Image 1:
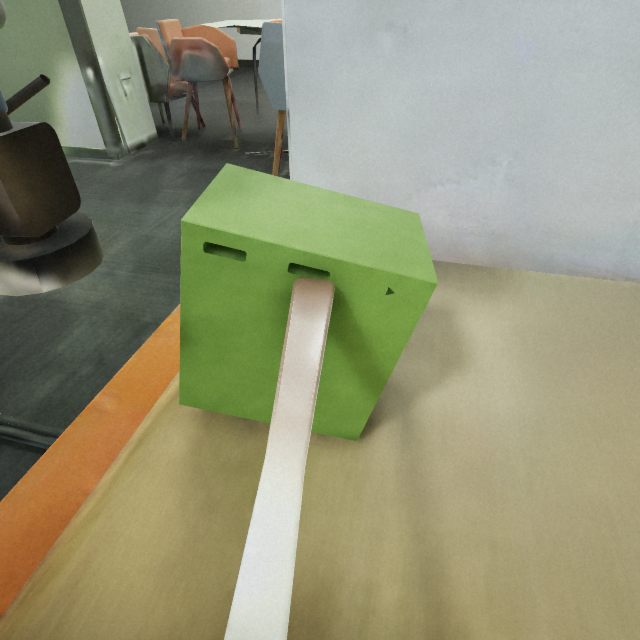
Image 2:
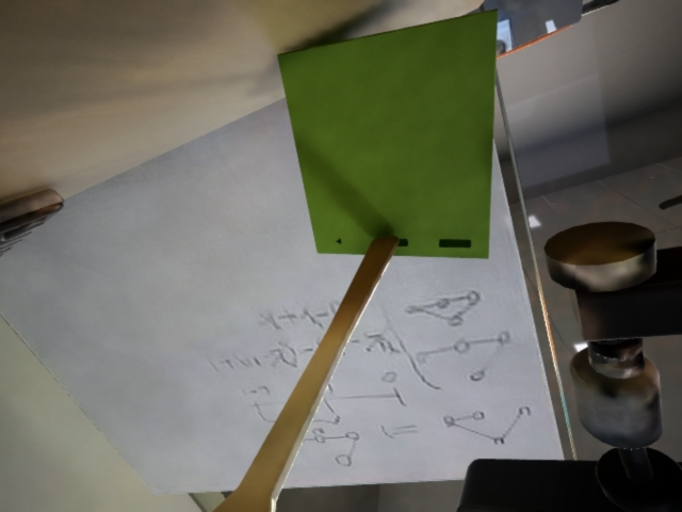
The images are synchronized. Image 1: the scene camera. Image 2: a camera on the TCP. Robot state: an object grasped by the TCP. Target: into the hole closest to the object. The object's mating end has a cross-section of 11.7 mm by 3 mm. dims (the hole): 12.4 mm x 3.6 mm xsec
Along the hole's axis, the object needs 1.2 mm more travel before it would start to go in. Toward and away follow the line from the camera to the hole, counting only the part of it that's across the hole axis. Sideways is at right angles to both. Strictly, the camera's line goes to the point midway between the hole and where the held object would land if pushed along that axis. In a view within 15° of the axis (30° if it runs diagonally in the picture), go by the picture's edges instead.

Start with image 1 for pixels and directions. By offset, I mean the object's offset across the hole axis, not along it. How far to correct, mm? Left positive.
2.2 mm
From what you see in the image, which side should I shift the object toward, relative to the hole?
The left
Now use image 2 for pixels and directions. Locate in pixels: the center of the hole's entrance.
[393, 242]
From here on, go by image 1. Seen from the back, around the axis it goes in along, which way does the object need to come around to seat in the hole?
Clockwise
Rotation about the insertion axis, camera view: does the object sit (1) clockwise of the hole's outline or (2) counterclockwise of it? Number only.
2
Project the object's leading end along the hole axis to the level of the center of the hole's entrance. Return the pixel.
[315, 279]
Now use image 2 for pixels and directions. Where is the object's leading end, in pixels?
[386, 239]
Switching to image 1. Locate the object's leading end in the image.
[315, 282]
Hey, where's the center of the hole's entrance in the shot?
[308, 272]
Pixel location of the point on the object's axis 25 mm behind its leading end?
[305, 336]
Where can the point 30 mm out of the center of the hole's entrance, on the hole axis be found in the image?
[296, 341]
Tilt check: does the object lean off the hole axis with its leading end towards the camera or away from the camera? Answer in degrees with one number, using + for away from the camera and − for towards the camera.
2
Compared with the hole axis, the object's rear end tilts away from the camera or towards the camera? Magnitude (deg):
2° towards
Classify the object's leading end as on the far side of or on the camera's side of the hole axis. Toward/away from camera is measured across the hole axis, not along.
Far side
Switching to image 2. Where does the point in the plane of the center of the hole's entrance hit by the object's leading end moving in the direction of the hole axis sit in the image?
[387, 238]
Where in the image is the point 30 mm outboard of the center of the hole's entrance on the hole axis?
[373, 279]
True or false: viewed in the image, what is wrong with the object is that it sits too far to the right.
False
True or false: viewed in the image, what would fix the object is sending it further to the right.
True
